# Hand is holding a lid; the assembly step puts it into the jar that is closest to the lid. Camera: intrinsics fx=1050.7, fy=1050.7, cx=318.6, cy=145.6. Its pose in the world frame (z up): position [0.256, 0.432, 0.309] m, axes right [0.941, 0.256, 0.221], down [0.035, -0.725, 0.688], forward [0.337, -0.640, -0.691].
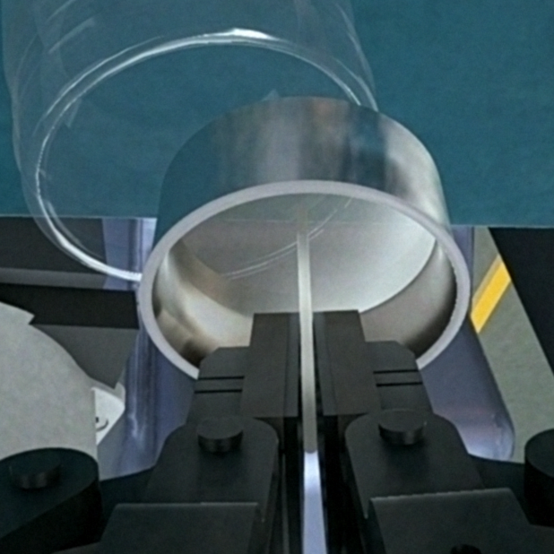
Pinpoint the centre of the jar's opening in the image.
[209, 172]

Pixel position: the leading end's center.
[301, 206]

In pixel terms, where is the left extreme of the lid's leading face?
[164, 224]

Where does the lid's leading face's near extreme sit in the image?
[280, 97]

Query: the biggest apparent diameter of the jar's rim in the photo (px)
323

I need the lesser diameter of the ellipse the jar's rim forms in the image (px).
224

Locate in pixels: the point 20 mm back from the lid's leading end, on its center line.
[305, 296]

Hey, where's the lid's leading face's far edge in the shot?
[319, 298]

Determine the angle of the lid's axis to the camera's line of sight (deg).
44

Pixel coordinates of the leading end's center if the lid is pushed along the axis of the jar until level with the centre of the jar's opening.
[292, 173]

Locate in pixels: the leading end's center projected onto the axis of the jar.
[216, 206]

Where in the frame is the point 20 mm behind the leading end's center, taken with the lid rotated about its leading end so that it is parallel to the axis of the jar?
[328, 300]

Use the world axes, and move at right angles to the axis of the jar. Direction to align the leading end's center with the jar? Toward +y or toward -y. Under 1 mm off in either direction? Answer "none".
none

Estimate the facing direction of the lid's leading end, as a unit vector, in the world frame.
[0.20, -0.02, -0.98]

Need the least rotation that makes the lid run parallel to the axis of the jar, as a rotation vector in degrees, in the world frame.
[1, 11, 0]

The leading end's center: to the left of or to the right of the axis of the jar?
Right

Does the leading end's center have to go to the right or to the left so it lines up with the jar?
Left

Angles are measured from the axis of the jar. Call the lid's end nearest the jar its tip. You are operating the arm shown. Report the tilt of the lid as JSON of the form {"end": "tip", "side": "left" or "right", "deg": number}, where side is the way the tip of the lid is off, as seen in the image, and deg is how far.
{"end": "tip", "side": "right", "deg": 10}

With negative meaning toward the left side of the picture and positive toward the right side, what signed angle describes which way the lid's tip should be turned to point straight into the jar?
-10°

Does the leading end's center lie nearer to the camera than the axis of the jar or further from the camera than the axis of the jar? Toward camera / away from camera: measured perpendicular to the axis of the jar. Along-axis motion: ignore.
Further

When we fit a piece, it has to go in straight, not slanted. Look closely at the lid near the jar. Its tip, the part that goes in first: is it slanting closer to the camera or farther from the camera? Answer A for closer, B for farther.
B

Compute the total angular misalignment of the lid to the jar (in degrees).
11
